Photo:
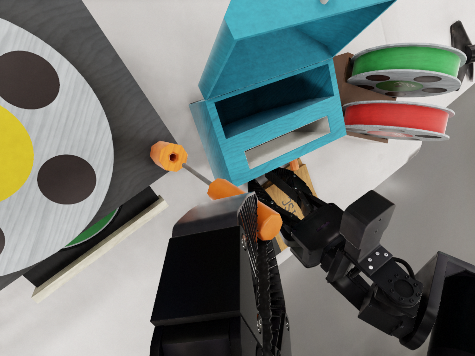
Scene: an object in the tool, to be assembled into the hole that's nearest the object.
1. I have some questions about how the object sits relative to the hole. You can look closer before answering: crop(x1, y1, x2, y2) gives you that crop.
crop(140, 130, 240, 230)
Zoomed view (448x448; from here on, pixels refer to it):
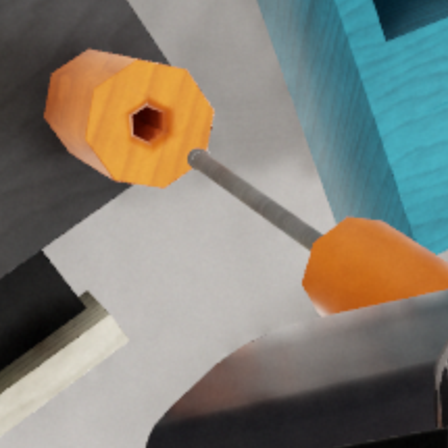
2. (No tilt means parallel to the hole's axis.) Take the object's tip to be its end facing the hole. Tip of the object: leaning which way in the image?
Left
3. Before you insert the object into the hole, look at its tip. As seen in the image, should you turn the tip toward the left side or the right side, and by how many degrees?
The right side, 10 degrees
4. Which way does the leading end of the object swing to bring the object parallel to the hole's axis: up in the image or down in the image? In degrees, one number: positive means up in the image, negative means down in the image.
-12
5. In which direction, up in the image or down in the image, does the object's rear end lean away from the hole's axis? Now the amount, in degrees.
down, 12 deg
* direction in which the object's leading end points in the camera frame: [-0.57, -0.34, 0.74]
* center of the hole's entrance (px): [151, 124]
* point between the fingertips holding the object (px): [442, 383]
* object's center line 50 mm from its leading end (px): [354, 270]
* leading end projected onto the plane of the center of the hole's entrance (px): [158, 140]
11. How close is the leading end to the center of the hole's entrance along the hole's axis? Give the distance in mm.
Can't tell exactly from nearly end-on: about 13 to 37 mm. A look from the side would settle it.
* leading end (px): [193, 155]
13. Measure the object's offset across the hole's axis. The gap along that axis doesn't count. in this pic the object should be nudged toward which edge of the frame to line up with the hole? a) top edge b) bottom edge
a
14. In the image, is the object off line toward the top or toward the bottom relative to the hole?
Toward the bottom
